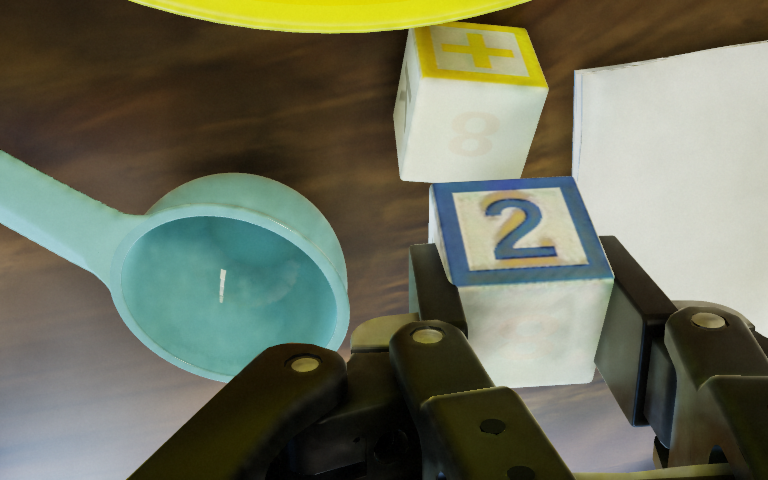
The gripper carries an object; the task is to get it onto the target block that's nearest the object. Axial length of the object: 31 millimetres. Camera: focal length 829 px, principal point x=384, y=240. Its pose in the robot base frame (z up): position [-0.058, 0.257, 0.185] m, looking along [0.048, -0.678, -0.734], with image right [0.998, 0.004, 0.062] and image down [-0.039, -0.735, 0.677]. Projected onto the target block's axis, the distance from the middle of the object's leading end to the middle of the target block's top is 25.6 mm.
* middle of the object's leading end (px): x=497, y=232
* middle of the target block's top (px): x=472, y=137
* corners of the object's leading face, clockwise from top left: x=428, y=180, x=575, y=171, x=557, y=277, x=427, y=286
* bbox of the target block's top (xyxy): [399, 76, 551, 191]
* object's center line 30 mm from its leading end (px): x=524, y=338
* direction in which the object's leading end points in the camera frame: [-0.07, -0.67, 0.74]
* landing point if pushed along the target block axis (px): x=479, y=159
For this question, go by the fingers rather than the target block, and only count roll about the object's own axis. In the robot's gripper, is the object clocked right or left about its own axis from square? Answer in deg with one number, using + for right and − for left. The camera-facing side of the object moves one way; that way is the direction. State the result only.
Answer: -1
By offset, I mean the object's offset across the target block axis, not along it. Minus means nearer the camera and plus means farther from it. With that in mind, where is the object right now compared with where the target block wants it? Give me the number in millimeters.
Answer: +7.0 mm
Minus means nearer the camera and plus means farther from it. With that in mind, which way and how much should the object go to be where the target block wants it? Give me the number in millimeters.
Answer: -7.0 mm
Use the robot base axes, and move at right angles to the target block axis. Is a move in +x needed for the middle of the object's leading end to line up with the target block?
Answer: no
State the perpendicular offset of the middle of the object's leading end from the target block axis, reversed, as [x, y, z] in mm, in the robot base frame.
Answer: [-2.3, 6.7, 0.0]
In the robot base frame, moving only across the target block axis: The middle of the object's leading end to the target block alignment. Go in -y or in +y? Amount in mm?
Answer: +y, 6.7 mm
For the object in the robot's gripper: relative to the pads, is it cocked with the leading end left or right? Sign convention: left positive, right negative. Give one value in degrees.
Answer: 0
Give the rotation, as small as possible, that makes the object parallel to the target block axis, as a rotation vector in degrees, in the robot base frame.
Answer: [0, 0, 0]
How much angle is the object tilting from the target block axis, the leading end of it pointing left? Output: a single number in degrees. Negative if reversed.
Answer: 1
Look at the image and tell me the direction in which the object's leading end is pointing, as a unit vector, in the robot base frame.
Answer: [-0.01, -0.01, -1.00]
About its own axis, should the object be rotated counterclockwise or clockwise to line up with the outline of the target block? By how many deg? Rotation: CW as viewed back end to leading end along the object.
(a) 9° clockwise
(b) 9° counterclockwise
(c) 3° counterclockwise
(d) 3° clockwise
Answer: a
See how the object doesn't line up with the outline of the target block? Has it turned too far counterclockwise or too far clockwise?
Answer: counterclockwise
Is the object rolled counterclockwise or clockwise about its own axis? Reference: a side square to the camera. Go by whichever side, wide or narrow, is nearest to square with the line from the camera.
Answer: clockwise
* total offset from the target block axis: 7.0 mm
